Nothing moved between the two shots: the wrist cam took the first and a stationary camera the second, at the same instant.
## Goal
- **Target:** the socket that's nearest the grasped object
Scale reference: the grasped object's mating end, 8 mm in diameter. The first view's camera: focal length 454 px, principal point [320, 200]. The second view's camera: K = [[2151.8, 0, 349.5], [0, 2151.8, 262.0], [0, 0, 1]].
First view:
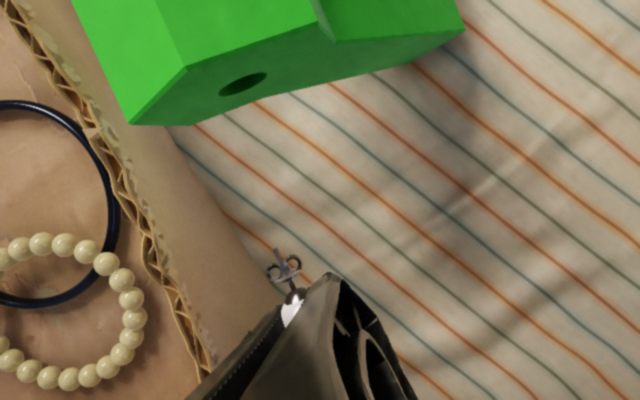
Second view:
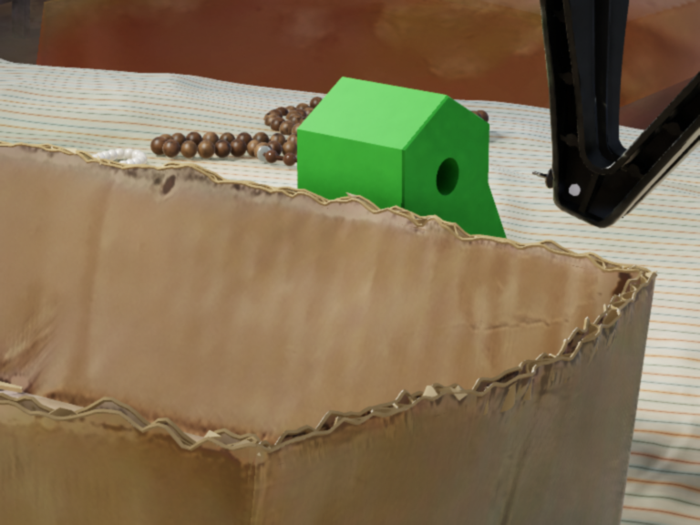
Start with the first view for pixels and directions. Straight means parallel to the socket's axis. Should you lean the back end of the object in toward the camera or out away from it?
toward
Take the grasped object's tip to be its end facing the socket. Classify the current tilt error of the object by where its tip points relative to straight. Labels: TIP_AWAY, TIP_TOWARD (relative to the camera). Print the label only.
TIP_TOWARD
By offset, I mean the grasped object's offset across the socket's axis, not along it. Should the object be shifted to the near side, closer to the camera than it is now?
No
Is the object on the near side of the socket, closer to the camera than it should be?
Yes
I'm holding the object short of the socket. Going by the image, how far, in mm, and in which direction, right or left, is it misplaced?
6.3 mm, left
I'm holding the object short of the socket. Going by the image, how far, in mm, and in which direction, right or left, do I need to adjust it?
6.3 mm, right
